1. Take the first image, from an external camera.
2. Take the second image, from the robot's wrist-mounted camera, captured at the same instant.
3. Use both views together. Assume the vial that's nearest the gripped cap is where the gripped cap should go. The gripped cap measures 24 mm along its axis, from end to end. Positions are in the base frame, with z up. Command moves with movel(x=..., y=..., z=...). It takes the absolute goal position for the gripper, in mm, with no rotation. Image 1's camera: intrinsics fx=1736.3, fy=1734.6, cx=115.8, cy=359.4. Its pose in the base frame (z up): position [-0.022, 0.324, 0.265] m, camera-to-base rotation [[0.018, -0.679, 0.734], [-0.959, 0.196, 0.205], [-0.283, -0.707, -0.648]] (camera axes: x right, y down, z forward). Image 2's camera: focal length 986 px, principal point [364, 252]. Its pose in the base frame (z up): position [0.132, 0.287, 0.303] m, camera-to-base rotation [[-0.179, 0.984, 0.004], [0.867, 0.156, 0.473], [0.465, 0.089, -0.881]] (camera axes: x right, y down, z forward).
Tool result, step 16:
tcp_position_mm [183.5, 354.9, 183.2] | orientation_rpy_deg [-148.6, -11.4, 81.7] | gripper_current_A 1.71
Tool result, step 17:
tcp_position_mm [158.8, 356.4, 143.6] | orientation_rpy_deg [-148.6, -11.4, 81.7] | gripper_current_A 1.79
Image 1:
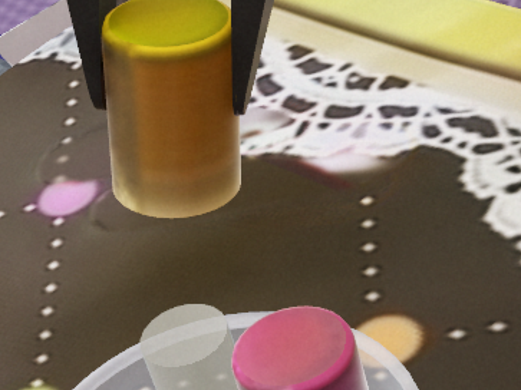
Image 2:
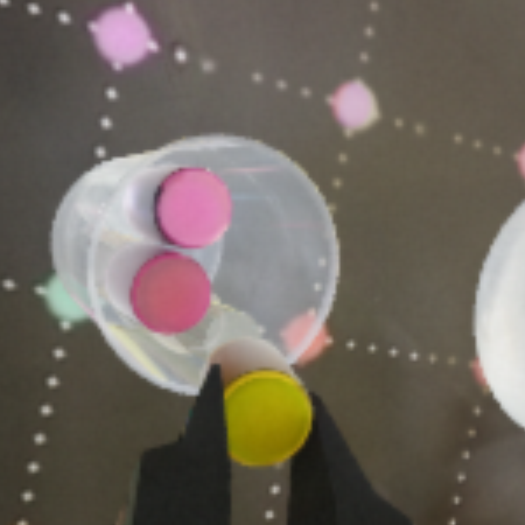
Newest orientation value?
[-148.6, -11.4, 81.7]

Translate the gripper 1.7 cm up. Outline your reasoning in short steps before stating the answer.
Now at [158.8, 356.4, 143.6]
Move by [0.0, 0.0, 17.0]
x: 158.8 + 0.0 = 158.8
y: 356.4 + 0.0 = 356.4
z: 143.6 + 17.0 = 160.6
Final answer: movel(x=158.8, y=356.4, z=160.6)
